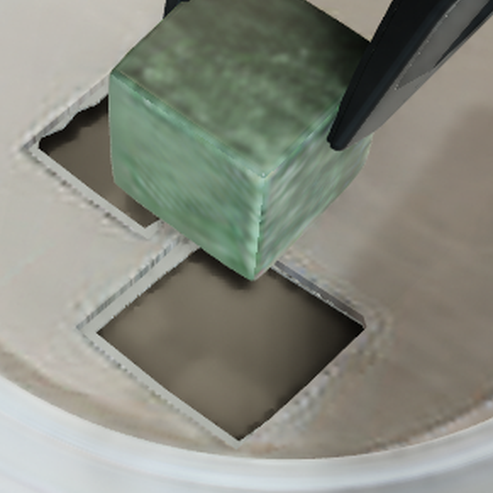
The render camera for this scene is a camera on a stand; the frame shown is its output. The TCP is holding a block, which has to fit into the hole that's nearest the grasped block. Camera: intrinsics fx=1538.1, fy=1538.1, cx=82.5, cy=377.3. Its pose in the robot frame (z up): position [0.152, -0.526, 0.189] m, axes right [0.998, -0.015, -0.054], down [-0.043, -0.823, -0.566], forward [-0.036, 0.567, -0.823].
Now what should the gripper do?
Tilt the block's top 8° away from the camera, pivoting on its bottom. Shift the block 1.8 mm left and 13.7 mm toward the camera. Then guide it straight in.
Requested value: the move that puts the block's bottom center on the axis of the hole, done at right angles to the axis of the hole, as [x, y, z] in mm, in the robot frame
[-3.2, -13.4, 0.0]
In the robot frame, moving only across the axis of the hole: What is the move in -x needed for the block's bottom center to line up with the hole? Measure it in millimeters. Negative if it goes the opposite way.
3.2
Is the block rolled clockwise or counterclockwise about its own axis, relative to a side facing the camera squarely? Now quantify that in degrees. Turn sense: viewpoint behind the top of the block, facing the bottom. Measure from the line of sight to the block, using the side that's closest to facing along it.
Clockwise, 35°
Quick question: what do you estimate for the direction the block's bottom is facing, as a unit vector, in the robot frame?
[-0.01, 0.14, -0.99]
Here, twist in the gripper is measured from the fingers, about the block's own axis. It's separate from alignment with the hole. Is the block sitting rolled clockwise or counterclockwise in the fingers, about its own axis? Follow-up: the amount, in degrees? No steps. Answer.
Counterclockwise, 1°
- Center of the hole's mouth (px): [221, 326]
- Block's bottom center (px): [238, 176]
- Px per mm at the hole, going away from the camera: 4.8
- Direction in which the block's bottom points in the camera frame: [0.04, 0.45, 0.89]
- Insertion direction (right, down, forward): [0.05, 0.57, 0.82]
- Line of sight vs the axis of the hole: 36°
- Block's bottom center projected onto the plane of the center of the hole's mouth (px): [235, 263]
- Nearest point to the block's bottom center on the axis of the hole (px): [224, 242]
